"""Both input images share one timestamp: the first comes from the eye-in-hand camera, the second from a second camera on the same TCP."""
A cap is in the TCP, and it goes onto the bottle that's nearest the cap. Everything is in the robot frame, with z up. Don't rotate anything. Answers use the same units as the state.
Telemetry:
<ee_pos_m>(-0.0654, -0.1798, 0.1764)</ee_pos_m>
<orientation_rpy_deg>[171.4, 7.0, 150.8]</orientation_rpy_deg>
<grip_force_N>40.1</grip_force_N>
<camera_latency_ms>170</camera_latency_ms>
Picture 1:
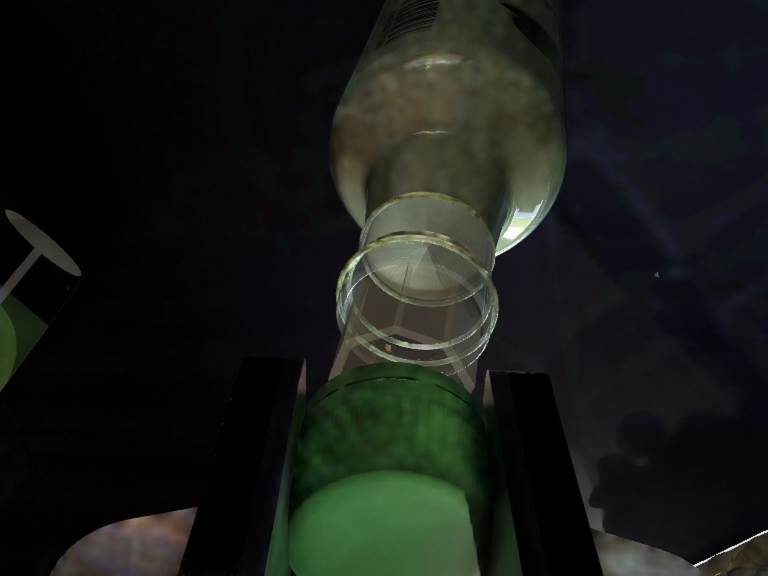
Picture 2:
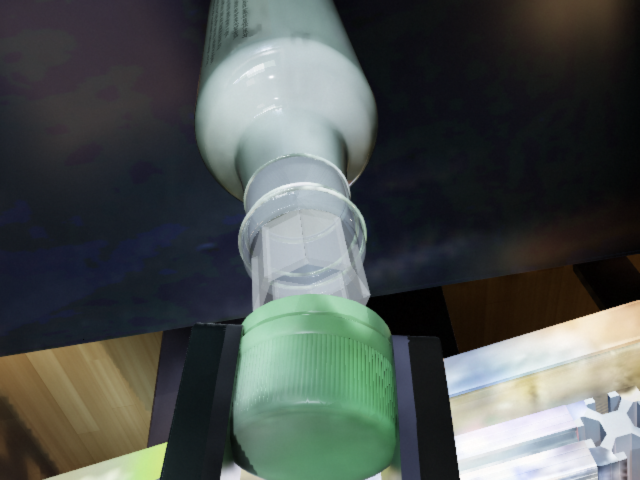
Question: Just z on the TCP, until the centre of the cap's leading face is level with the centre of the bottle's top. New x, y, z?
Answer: (-0.0654, -0.1798, 0.1663)
